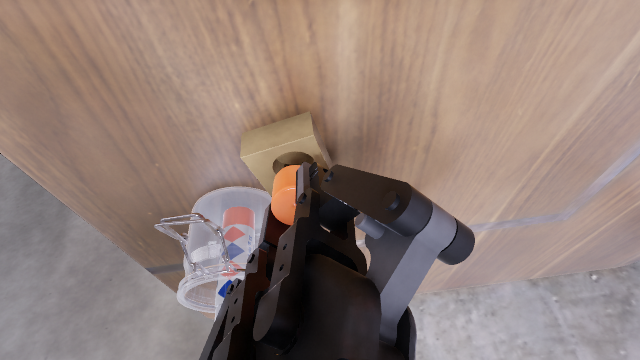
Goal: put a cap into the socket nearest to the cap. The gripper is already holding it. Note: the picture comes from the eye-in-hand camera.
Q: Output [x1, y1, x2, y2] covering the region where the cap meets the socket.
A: [230, 120, 350, 240]
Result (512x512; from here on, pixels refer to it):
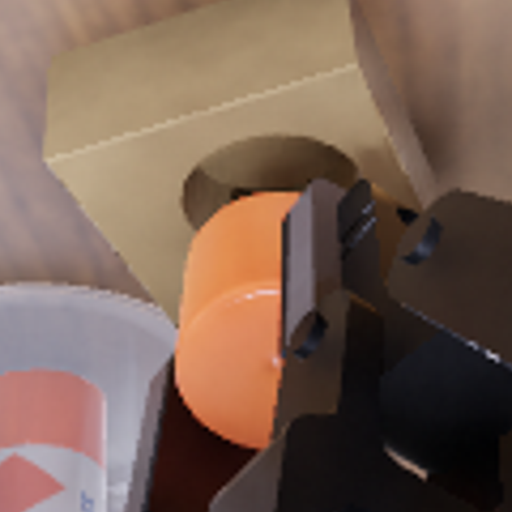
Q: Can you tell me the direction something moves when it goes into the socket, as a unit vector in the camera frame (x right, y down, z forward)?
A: [-0.12, -0.78, 0.62]
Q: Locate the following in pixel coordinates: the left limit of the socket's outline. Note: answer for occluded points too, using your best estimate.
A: (181, 206)
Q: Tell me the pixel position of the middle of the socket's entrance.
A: (274, 198)
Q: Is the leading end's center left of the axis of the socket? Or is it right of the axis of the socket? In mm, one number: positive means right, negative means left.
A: -0.1
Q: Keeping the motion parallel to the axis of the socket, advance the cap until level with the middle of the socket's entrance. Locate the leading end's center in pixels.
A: (273, 197)
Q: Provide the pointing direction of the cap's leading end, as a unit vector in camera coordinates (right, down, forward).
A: [-0.06, -0.50, 0.87]
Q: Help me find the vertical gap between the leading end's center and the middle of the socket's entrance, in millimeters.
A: 15.1 mm
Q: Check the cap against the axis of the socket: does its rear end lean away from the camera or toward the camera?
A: toward
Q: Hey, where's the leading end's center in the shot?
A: (280, 274)
